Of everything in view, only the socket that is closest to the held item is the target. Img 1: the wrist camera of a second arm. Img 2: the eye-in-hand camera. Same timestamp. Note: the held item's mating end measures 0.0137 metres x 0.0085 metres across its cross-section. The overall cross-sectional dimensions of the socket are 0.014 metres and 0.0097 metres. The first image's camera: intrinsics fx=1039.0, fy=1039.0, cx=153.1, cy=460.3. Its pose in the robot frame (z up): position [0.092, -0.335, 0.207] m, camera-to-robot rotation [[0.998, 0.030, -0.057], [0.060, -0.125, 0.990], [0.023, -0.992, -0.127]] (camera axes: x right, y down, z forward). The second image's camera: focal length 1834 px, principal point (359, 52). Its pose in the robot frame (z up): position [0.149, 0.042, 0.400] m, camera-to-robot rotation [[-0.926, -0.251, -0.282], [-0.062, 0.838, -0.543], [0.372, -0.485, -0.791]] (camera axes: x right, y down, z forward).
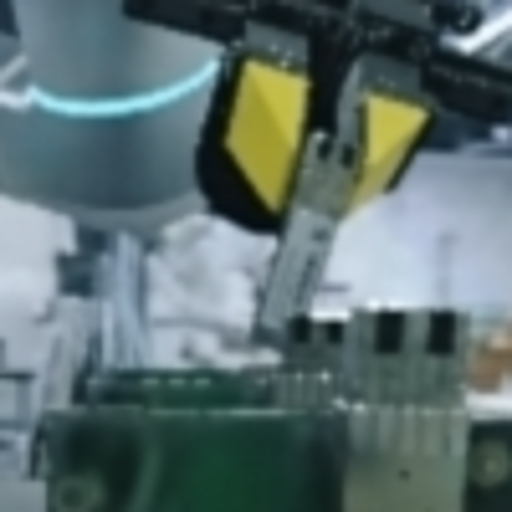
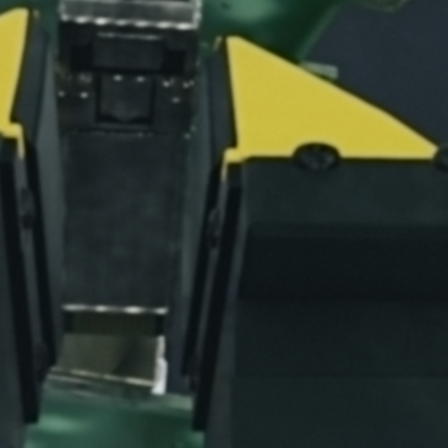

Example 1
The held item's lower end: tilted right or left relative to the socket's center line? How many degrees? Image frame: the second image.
right, 14°
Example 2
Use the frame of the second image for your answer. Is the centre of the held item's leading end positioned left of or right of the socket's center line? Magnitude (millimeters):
right, 0.4 mm
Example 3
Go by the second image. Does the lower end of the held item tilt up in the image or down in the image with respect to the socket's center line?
down
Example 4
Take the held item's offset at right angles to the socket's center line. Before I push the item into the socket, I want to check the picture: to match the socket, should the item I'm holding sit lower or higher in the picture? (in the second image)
higher
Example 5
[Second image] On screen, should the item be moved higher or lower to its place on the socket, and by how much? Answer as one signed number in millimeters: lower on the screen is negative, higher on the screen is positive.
+1.5 mm
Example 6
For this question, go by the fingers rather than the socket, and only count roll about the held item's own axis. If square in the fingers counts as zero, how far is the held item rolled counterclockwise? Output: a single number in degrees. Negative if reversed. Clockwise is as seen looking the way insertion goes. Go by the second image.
-1
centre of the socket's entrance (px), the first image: (271, 363)
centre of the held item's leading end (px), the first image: (270, 347)
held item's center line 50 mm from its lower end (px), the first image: (329, 166)
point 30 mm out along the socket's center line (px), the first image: (275, 252)
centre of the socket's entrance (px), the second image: (101, 336)
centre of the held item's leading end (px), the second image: (113, 335)
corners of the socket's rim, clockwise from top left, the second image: (48, 289), (160, 308), (155, 383), (40, 366)
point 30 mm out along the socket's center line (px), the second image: (175, 234)
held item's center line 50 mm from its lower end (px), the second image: (129, 30)
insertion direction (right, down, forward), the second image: [-0.37, 0.48, 0.79]
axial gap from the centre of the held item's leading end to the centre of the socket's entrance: 4.4 mm
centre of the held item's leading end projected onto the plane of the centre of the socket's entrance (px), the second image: (103, 348)
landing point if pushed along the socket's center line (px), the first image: (269, 363)
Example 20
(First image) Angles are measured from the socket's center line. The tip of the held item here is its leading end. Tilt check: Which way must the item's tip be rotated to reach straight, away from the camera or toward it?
The tip must be rotated 13° toward the camera.
